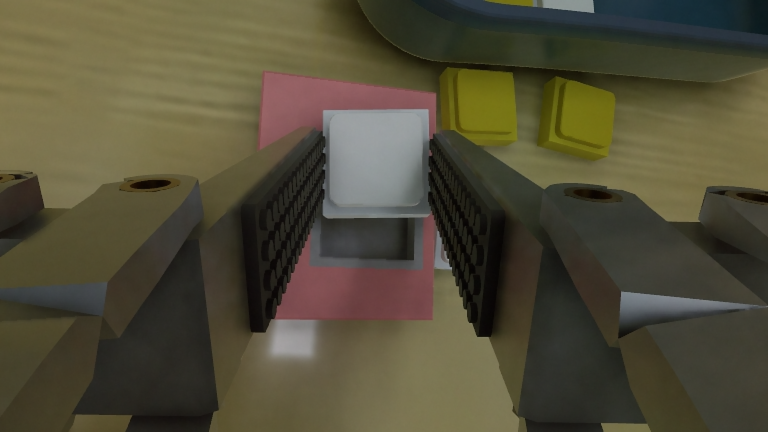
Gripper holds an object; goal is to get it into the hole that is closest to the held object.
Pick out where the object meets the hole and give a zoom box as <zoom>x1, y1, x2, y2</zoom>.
<zoom>260, 50, 530, 320</zoom>
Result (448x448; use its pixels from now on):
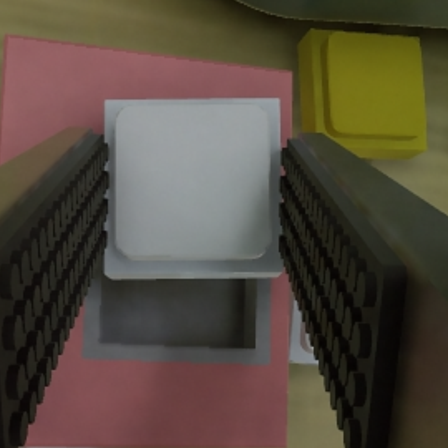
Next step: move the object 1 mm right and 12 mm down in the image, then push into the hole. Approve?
Not yet. Swing the object's tail end 13 degrees right, pivoting on its leading end. Turn it 3 degrees clockwise, as seen from its tail end. Then make that move, and slide it straight in.
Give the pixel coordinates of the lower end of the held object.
(193, 196)
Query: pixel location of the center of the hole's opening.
(181, 267)
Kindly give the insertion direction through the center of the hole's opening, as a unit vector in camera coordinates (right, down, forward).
[-0.24, 0.12, 0.96]
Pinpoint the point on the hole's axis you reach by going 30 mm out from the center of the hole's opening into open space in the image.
(219, 243)
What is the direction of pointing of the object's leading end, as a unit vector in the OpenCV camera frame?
[-0.01, 0.10, 0.99]
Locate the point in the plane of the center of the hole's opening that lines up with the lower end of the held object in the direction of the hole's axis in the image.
(178, 210)
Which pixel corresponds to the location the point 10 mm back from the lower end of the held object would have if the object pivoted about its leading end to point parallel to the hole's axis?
(206, 183)
